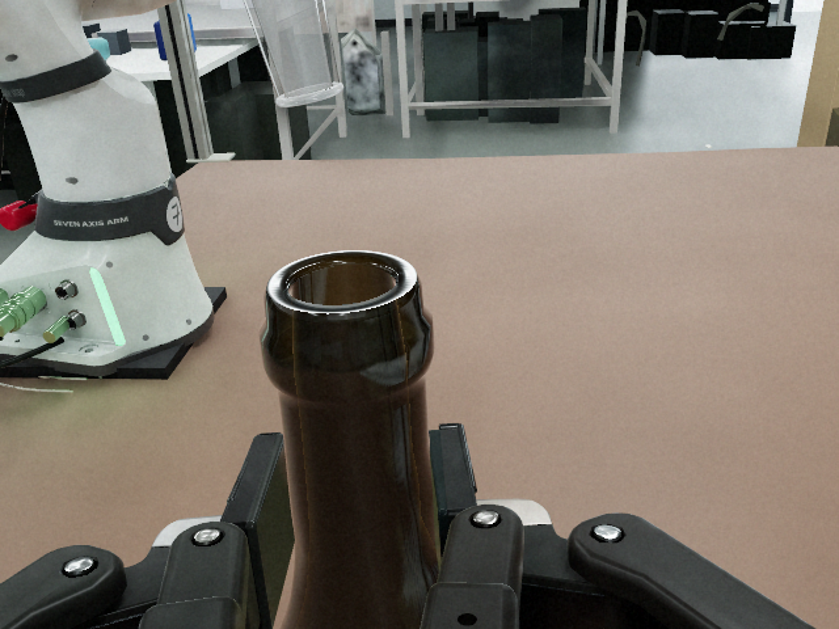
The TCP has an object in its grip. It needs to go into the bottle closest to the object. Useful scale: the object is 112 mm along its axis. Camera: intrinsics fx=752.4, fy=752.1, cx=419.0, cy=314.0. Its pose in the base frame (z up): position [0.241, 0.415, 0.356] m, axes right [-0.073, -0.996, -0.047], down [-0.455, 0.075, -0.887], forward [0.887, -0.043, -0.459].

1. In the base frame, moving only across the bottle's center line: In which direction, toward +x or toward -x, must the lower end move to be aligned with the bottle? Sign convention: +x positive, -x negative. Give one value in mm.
-10.2
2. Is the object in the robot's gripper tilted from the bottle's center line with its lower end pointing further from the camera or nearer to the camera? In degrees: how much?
Nearer, 3.5°
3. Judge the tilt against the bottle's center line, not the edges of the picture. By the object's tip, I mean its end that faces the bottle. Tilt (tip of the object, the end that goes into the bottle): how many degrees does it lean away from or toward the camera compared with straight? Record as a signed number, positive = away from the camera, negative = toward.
-3.5°
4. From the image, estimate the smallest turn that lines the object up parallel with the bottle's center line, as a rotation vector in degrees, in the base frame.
[9, -3, 0]
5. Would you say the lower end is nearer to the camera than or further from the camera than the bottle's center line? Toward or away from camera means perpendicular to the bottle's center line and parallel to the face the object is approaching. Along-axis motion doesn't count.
Further
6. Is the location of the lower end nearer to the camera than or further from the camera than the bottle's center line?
Further
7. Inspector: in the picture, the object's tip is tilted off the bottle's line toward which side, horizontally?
Right
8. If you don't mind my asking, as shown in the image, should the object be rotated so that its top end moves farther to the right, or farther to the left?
Its top end should move 9.0° farther to the right.
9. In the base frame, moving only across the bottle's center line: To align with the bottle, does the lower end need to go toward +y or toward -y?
-y
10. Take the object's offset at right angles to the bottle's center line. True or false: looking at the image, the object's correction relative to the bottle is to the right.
True
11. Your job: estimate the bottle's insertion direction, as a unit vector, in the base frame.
[0.00, 0.00, -1.00]
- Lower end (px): (311, 99)
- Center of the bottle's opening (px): (342, 279)
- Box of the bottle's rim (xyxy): [287, 258, 396, 304]
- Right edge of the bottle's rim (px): (396, 274)
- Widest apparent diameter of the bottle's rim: 109 px
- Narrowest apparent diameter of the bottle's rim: 45 px
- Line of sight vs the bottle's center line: 65.8°
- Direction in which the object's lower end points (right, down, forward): [0.21, 0.89, 0.42]
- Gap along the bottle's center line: 30.9 mm
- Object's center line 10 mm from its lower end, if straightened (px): (304, 39)
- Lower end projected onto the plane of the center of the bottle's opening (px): (328, 259)
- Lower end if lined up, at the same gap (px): (325, 110)
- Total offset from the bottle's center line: 10.6 mm
